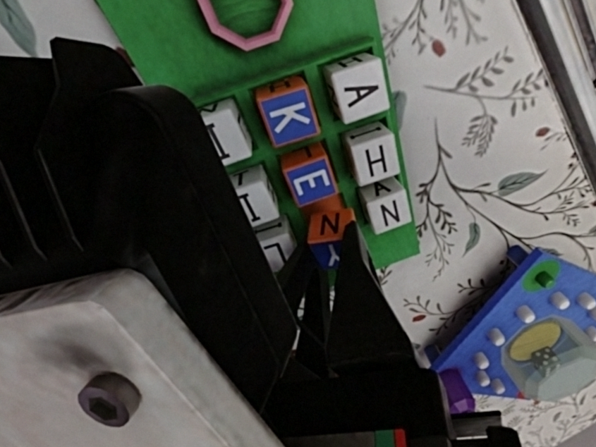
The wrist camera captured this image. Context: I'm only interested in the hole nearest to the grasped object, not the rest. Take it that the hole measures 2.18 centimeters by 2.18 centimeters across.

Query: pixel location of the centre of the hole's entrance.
[327, 219]

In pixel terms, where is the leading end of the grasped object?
[336, 225]

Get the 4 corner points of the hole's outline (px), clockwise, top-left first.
[298, 208], [342, 192], [353, 228], [313, 243]

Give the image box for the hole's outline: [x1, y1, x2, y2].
[298, 192, 353, 243]

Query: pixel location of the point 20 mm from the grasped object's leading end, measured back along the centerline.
[334, 255]

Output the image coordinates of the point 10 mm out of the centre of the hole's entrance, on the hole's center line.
[330, 229]

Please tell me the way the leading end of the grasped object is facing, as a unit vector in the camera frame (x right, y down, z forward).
[0.04, -0.68, 0.73]

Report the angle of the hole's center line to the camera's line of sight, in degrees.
33°

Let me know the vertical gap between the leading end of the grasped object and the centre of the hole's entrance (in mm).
12.7 mm

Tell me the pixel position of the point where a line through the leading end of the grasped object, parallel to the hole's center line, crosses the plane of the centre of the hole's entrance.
[331, 212]

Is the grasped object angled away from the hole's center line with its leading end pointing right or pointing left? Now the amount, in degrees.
right, 18°

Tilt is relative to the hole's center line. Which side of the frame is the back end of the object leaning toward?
Left

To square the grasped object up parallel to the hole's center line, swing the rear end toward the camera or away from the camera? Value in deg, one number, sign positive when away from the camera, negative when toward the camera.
-5

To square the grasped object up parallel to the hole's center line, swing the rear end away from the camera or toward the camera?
toward

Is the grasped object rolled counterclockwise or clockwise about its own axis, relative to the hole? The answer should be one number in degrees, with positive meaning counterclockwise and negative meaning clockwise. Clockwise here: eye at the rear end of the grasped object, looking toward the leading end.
-2

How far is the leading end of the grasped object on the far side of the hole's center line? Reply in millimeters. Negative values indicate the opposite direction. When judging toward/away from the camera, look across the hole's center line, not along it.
-3.0

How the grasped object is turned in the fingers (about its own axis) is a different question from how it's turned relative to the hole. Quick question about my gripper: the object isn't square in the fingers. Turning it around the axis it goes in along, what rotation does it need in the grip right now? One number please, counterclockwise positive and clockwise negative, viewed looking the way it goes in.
8°
